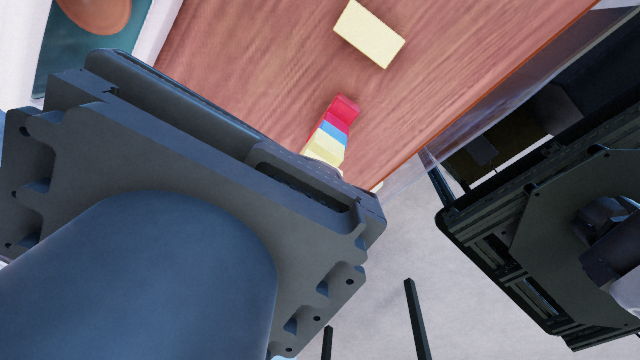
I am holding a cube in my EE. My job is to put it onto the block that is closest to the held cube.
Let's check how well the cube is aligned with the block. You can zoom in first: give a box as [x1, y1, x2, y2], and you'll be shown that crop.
[260, 110, 370, 220]
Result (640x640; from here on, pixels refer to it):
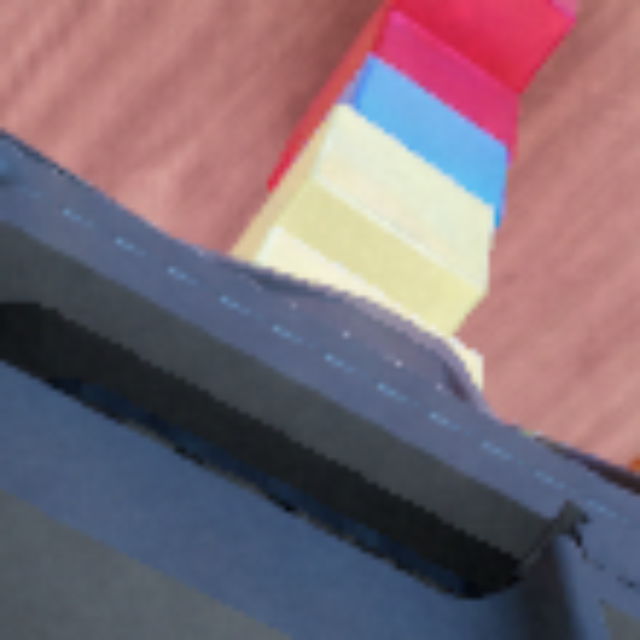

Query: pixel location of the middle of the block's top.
[337, 315]

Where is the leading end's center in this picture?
[314, 386]

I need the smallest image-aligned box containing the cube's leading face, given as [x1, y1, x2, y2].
[148, 220, 488, 540]

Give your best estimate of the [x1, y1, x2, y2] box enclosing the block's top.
[188, 167, 491, 449]

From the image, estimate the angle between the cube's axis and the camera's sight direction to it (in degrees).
23

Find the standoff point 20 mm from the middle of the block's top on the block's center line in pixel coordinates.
[316, 383]

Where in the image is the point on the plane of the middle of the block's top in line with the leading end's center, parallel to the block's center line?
[345, 285]

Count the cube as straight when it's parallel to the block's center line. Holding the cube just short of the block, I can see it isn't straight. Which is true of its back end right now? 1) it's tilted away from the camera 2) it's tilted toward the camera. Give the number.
2

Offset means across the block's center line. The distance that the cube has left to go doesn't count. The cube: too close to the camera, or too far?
Too close

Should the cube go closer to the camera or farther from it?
Farther

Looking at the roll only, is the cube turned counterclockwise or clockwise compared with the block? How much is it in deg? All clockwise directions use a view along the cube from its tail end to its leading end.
2° counterclockwise

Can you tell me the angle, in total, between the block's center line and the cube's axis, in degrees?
6

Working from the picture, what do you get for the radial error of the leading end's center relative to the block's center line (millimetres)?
4.6
